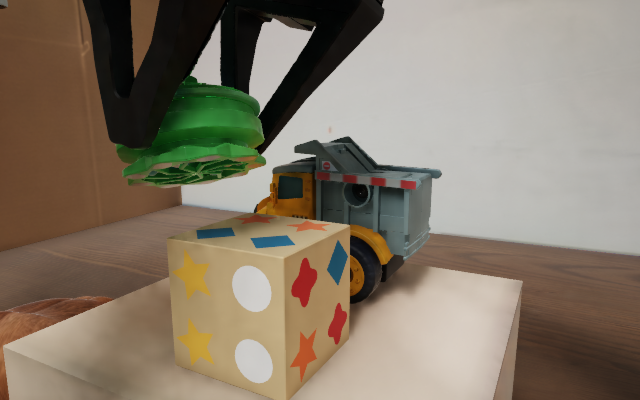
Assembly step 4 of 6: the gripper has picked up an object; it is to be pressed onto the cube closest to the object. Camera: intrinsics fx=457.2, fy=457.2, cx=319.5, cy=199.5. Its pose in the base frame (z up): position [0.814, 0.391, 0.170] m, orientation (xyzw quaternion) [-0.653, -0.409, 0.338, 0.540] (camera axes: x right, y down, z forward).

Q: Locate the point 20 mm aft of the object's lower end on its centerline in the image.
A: [188, 118]

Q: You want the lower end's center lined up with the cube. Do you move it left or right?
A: Right

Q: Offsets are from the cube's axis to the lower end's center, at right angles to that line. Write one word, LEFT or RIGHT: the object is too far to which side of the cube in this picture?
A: LEFT

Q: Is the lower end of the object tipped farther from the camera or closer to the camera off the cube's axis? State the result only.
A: Closer

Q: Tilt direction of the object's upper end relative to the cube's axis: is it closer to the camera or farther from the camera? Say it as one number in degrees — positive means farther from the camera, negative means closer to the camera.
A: 18

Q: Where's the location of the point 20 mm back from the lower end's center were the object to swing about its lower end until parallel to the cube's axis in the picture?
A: [194, 115]

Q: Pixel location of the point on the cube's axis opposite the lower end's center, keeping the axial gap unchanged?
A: [261, 171]

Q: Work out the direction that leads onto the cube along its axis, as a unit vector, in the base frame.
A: [0.00, 0.00, -1.00]

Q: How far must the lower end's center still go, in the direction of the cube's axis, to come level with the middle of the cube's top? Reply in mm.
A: 21.8 mm

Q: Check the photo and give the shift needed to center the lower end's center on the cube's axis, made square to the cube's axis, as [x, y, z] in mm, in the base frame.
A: [3.7, 22.5, 0.0]

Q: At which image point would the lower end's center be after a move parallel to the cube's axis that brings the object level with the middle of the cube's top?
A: [200, 233]

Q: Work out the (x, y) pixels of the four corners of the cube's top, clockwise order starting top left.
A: [164, 236], [249, 210], [351, 222], [283, 256]

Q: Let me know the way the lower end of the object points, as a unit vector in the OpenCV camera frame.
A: [0.18, 0.98, -0.10]

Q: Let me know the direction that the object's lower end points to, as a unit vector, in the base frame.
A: [0.33, 0.04, -0.94]

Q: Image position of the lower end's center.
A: [197, 173]

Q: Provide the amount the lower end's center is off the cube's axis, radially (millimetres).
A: 22.8
